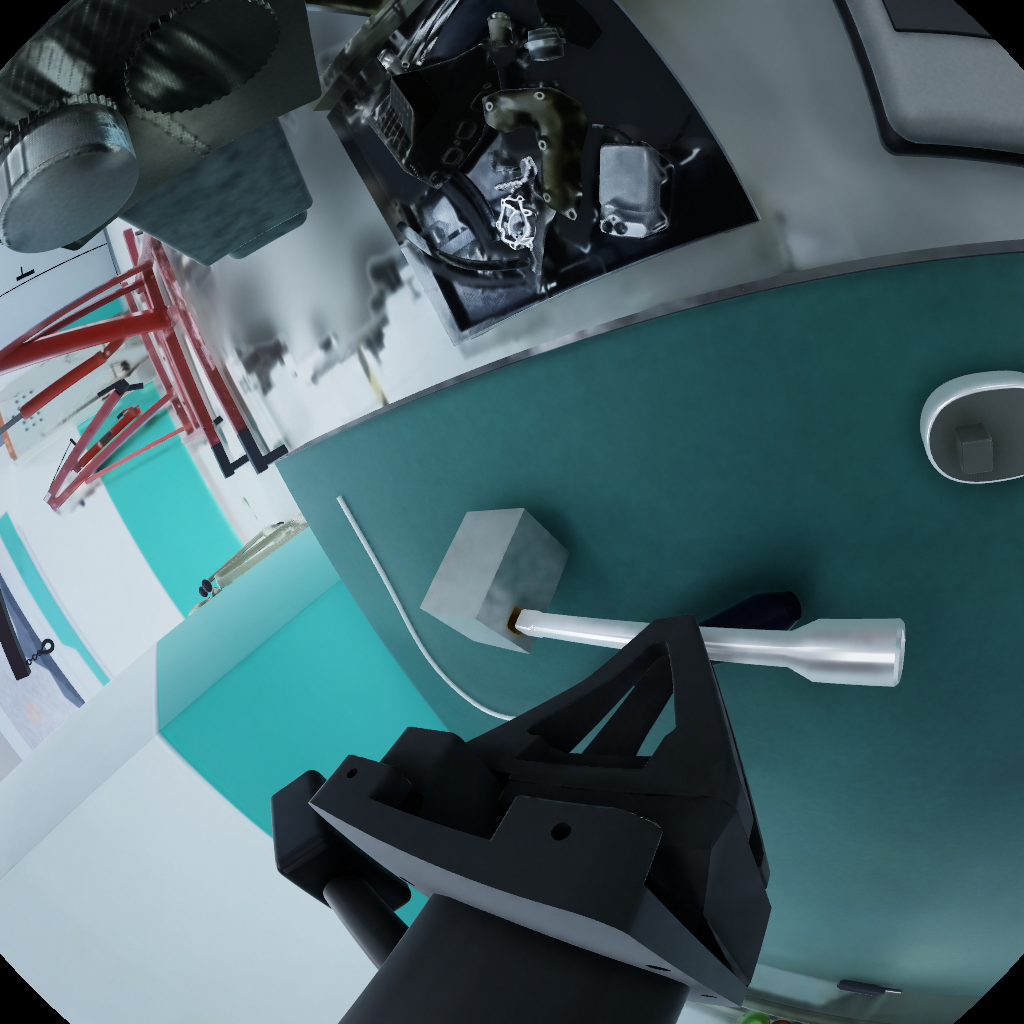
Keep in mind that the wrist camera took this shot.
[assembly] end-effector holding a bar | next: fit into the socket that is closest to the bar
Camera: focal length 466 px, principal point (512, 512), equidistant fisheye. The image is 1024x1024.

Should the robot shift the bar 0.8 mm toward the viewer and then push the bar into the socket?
Not yet. Tilt the bar's tail end 9 degrees away from the viewer, pivoting on its leading end. Then make that move, and slide it straight in.
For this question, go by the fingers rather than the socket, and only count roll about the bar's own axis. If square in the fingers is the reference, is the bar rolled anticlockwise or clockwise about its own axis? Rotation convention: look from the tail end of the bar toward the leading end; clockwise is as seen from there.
Anticlockwise
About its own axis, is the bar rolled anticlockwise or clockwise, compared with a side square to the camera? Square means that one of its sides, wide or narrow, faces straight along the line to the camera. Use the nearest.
Clockwise
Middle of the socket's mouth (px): (517, 621)
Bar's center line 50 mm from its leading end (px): (609, 633)
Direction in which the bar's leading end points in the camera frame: [-0.59, 0.10, 0.80]
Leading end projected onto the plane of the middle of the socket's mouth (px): (518, 621)
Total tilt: 9 degrees
